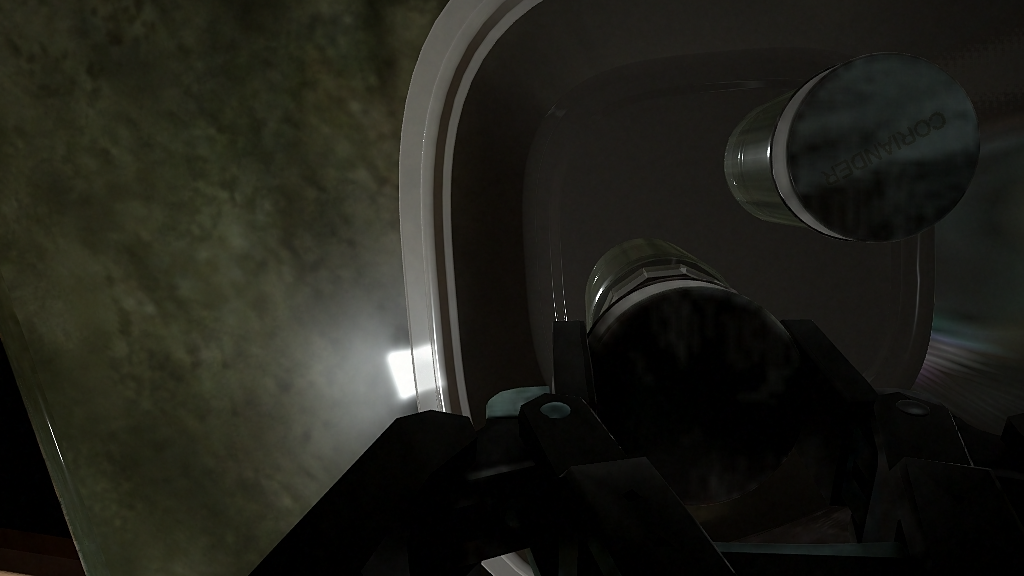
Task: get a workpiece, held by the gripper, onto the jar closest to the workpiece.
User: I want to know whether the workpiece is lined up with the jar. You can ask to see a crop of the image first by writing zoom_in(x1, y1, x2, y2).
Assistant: zoom_in(540, 186, 930, 576)
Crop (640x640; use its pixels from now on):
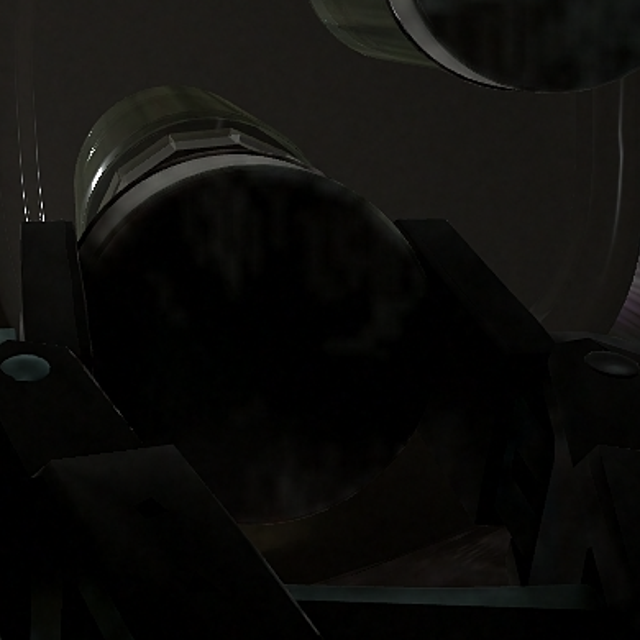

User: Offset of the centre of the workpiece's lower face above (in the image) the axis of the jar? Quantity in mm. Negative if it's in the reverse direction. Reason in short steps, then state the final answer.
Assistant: Leading end at [230, 322], jar at [217, 258]
Gap along the axis ≈ 29.1 mm
Pushed straight on, it lands at [205, 274]
Its miss has a component of 15.8 px toward the bottom of the picture
Scale that way ≈ 6.5 px/mm
Offset = 15.8 / 6.5 = 2.4 mm
Final answer: -2.4

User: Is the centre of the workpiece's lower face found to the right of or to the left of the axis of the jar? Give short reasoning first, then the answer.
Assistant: Leading end at [230, 322], jar at [217, 258]
Gap along the axis ≈ 29.1 mm
Pushed straight on, it lands at [205, 274]
Its miss has a component of 10.8 px left
Scale that way ≈ 6.71 px/mm
Offset = 10.8 / 6.71 = 1.6 mm
Final answer: left

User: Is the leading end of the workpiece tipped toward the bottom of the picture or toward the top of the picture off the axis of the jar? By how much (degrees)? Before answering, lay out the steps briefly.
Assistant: Leading end at [230, 322]
10 mm back along its center line: [246, 340]
If it were straight, that would be at [241, 343]
The difference has a component of 2.6 px toward the top of the picture
At about 8.08 px/mm, that's 2.6 / 8.08 = 0.3 mm
Its back end leans asin(0.3 / 10) = 2° that way, so its leading end points toward the bottom of the picture
Final answer: down, 2°

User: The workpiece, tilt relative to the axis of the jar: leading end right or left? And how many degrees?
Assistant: left, 3°

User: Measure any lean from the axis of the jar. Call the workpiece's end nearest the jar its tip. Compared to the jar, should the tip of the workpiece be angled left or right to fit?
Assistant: Right.
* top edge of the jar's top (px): [220, 134]
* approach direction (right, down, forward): [0.09, -0.13, 0.99]
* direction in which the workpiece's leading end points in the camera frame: [0.03, -0.10, 0.99]
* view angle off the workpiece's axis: 16°
